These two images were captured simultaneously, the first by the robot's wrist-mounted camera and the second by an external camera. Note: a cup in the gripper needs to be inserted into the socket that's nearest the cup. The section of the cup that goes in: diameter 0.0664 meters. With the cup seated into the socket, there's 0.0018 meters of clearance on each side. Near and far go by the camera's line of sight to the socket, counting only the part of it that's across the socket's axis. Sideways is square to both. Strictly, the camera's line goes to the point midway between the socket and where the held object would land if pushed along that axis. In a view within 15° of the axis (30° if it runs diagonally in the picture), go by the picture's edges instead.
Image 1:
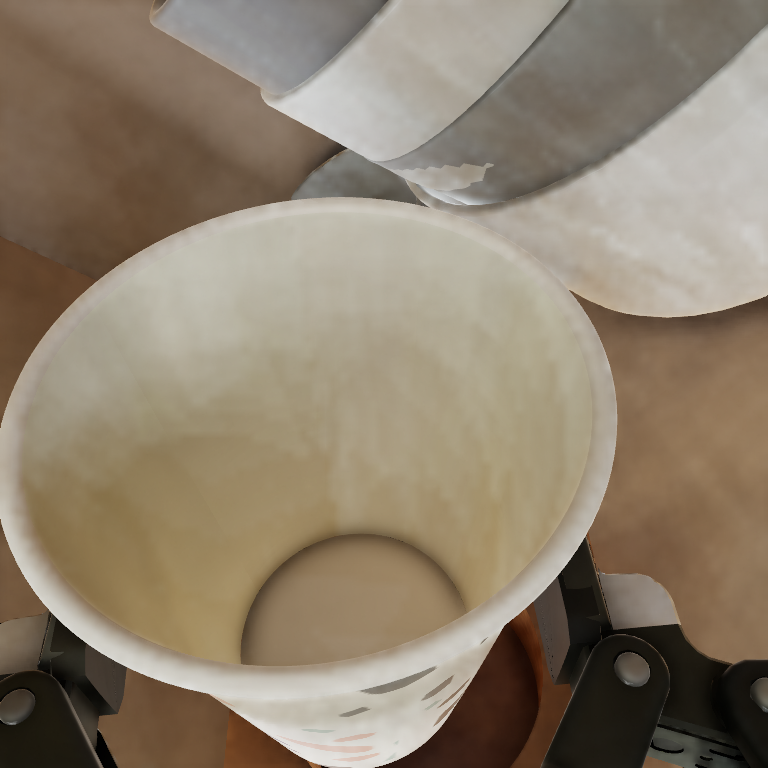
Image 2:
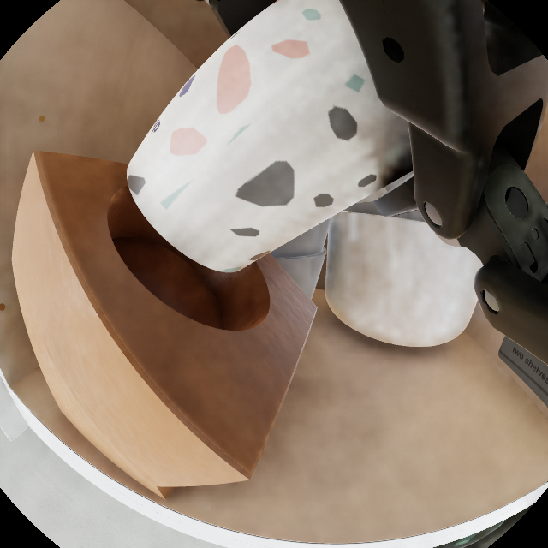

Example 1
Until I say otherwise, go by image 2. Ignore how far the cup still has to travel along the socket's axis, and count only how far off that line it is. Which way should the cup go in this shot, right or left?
It should go right.

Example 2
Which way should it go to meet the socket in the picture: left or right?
Right

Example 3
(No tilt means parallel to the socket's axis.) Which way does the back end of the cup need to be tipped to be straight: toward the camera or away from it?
The back end needs to be tipped away from the camera.

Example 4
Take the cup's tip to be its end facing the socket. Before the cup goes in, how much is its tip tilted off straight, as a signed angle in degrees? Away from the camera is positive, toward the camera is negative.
+2°

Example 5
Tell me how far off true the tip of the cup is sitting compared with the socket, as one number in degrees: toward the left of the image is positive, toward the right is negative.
6°

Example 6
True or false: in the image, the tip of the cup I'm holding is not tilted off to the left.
False

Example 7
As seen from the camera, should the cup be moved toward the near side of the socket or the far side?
near

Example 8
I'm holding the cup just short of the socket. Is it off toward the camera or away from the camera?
It's off away from the camera.

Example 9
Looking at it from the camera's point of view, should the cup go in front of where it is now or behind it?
front
